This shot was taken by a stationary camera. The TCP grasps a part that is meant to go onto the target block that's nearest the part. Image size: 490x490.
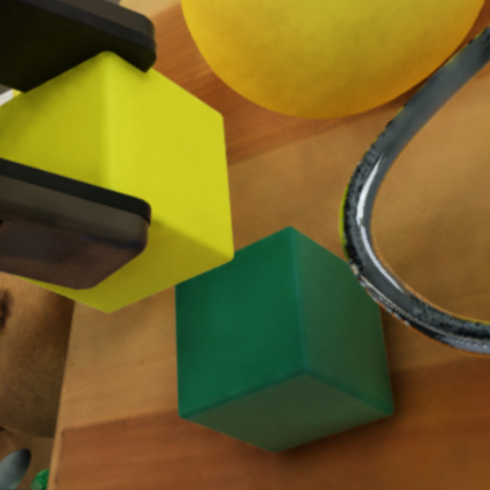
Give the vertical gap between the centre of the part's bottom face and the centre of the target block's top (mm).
18.2 mm
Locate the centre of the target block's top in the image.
(233, 320)
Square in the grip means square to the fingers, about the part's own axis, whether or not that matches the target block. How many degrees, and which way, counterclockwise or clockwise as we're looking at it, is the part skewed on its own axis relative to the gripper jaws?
5 degrees counterclockwise
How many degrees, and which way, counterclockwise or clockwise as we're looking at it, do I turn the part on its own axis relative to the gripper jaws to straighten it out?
5 degrees clockwise
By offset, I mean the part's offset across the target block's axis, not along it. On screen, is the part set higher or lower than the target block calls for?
higher
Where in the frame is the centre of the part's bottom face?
(166, 215)
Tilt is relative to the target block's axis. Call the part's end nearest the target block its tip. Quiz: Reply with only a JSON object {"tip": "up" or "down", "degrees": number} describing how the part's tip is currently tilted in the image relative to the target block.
{"tip": "up", "degrees": 2}
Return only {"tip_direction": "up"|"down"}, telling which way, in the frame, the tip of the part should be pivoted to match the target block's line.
{"tip_direction": "down"}
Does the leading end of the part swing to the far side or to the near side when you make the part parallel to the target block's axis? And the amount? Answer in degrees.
near side, 3 deg
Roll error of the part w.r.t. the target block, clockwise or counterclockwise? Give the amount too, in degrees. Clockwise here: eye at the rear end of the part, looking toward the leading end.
clockwise, 1 deg
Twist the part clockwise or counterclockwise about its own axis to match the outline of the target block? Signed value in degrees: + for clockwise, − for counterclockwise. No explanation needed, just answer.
-1
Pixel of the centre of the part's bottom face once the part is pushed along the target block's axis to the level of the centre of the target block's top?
(231, 253)
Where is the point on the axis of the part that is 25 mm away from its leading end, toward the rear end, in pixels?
(61, 160)
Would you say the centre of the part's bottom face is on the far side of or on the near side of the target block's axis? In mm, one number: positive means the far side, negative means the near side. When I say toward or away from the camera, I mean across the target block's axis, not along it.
8.9
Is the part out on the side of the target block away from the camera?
Yes
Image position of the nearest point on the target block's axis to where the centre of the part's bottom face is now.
(165, 285)
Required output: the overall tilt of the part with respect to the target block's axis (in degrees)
3 deg
